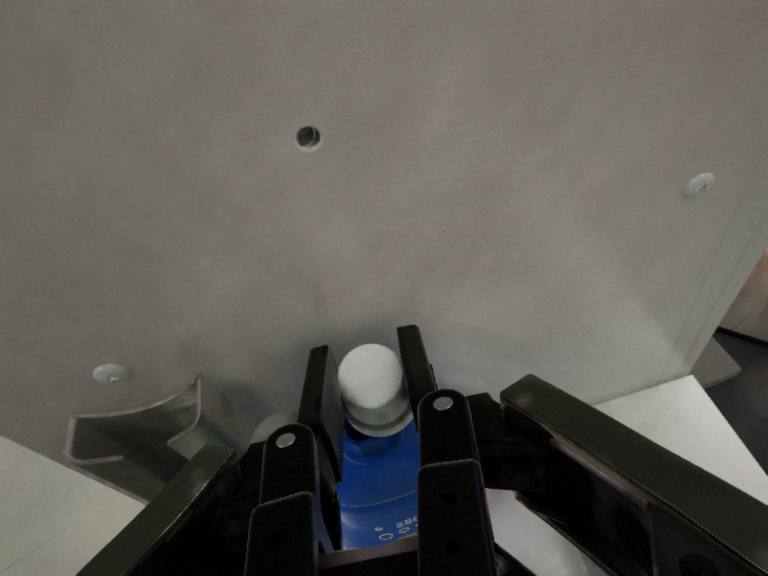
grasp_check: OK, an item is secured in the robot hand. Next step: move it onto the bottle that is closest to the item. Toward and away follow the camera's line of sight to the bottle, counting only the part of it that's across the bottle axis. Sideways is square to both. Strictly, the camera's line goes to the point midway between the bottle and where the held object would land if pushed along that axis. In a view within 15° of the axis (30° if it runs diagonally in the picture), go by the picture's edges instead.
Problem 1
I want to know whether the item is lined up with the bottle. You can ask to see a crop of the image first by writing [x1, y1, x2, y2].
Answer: [280, 280, 480, 480]
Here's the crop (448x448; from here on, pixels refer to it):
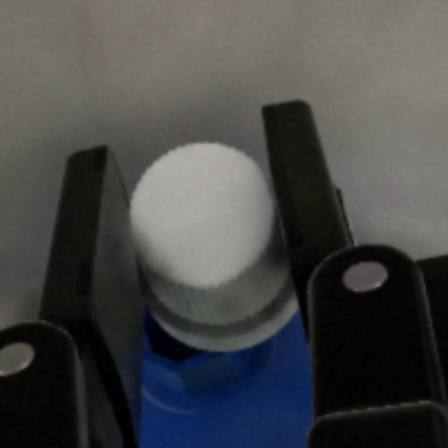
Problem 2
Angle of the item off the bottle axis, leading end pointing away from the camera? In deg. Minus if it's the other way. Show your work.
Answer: Leading end at (223, 264)
20 mm back along its center line: (202, 219)
If it were straight, that would be at (193, 198)
The difference has a component of 21.1 px towards the camera
At about 6.64 px/mm, that's 21.1 / 6.64 = 3.2 mm
Its back end leans asin(3.2 / 20) = 9° that way, so its leading end points away from the camera
Final answer: 9
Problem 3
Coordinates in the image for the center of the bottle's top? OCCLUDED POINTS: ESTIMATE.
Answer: (183, 308)
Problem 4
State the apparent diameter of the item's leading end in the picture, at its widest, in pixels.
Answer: 173 px
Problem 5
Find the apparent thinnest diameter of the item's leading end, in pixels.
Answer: 167 px
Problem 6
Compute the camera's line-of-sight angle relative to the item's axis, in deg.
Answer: 19°
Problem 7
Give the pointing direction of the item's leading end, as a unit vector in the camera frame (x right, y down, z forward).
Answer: [0.13, 0.48, 0.87]
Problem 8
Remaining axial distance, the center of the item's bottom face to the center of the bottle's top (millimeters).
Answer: 11.2 mm
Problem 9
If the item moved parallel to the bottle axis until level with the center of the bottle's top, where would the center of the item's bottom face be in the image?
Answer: (237, 296)
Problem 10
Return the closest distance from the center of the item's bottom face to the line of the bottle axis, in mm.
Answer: 8.6 mm
